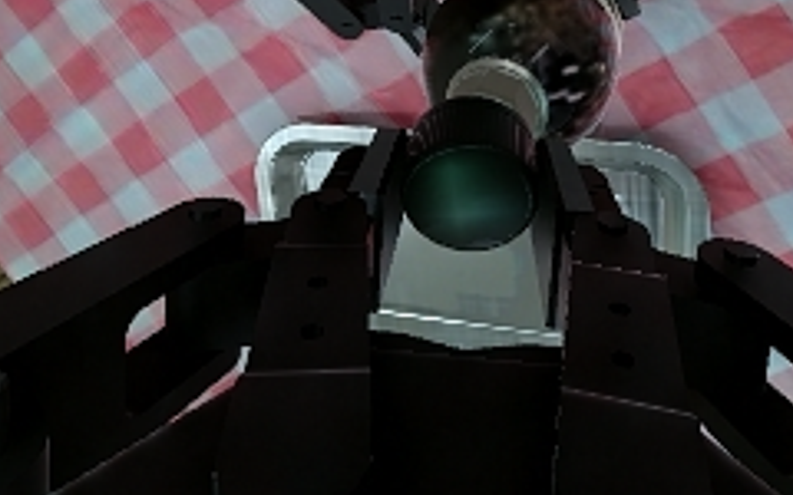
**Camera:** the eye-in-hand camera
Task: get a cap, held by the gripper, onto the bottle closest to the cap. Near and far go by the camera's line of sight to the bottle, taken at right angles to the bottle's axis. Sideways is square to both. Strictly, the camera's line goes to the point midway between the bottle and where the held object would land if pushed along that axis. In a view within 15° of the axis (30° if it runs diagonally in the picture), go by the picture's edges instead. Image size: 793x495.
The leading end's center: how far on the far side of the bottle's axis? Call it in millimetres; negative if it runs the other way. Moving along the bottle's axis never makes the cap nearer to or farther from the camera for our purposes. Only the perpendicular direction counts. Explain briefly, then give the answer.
Leading end at (471, 150), bottle at (484, 131)
Gap along the axis ≈ 16.8 mm
Pushed straight on, it lands at (486, 119)
Its miss has a component of 12.0 px nearer to the camera
Scale that way ≈ 3.5 px/mm
Offset = 12.0 / 3.5 = 3.4 mm
Answer: -3.4

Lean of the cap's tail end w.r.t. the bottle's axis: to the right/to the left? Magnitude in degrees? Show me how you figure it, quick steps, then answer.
Leading end at (471, 150)
10 mm back along its center line: (470, 178)
If it were straight, that would be at (461, 171)
The difference has a component of 10.9 px to the right
At about 4.64 px/mm, that's 10.9 / 4.64 = 2.3 mm
Its tail end leans asin(2.3 / 10) = 13° that way, so its leading end points to the left
Answer: 13° right

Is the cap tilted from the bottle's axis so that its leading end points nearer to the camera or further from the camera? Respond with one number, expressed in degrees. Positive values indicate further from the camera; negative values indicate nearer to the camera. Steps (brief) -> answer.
Leading end at (471, 150)
10 mm back along its center line: (470, 178)
If it were straight, that would be at (461, 171)
The difference has a component of 2.7 px further from the camera
At about 4.0 px/mm, that's 2.7 / 4.0 = 0.7 mm
Its tail end leans asin(0.7 / 10) = 4° that way, so its leading end points nearer to the camera
Answer: -4
